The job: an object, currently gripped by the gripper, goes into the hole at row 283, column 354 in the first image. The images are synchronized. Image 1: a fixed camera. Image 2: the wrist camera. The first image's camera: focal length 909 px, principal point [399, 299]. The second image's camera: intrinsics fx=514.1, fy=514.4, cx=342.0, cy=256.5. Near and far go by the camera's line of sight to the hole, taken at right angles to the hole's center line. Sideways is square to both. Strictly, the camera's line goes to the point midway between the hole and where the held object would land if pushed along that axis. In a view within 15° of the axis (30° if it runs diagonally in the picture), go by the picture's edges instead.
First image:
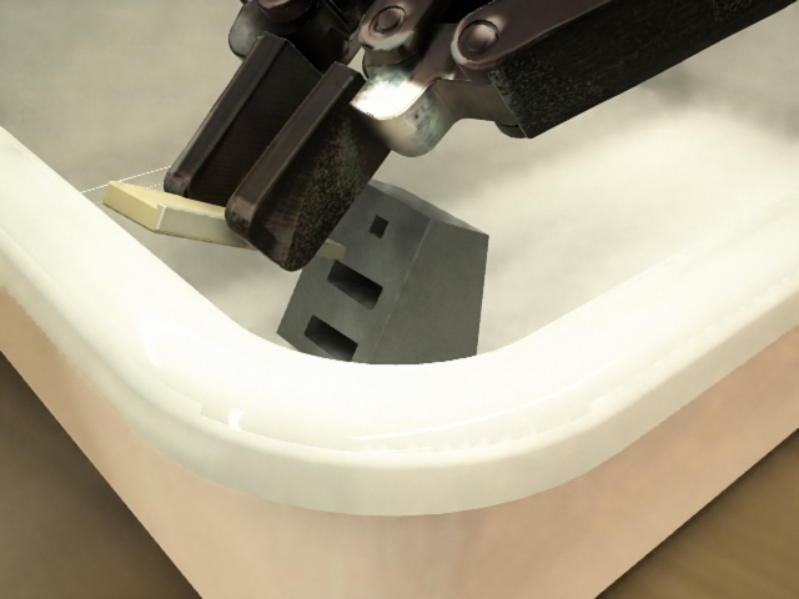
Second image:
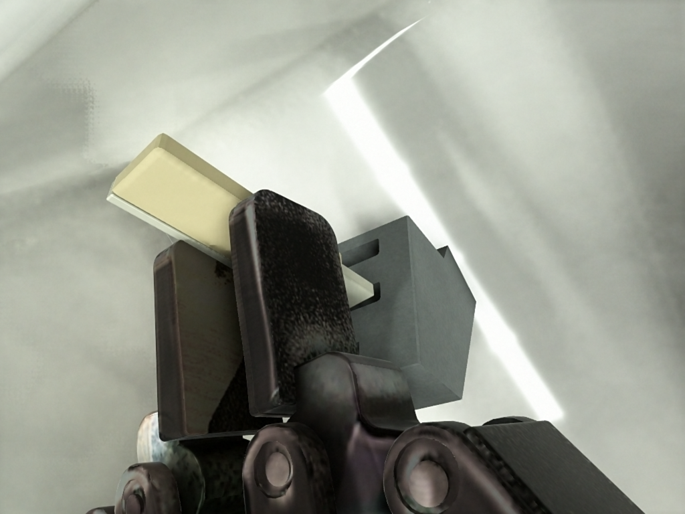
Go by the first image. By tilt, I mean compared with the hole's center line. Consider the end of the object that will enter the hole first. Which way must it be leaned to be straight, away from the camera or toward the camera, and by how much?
Toward the camera, 8.3°
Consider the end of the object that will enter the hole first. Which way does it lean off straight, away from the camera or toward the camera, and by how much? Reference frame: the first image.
Away from the camera, 8.3°
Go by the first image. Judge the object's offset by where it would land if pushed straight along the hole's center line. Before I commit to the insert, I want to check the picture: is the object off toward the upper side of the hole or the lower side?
It's off toward the upper side in the picture.
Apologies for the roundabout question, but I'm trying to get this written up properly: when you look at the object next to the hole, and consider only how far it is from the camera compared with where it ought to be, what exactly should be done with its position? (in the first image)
Move it closer to the camera
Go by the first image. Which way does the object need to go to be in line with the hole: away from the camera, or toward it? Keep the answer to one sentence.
It needs to go toward the camera.
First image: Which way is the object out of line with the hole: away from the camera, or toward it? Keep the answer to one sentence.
It is out of line away from the camera.
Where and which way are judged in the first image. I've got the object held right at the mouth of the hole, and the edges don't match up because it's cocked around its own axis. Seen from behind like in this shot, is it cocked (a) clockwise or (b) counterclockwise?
b
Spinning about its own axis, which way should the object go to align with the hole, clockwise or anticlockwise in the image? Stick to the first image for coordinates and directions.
It should go clockwise.
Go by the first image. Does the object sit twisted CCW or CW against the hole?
It sits twisted 3.3° CCW.
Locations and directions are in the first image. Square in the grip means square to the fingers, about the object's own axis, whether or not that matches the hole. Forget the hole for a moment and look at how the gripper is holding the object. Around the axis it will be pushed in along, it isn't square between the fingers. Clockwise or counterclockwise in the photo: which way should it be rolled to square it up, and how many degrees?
clockwise, 3.4 degrees
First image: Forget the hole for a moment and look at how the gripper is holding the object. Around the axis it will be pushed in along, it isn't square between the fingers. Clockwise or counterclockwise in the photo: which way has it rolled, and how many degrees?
counterclockwise, 3.4 degrees
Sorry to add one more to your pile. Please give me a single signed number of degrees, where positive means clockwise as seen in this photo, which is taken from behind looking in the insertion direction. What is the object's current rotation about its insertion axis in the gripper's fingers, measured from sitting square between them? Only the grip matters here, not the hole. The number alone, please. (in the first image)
-3.4
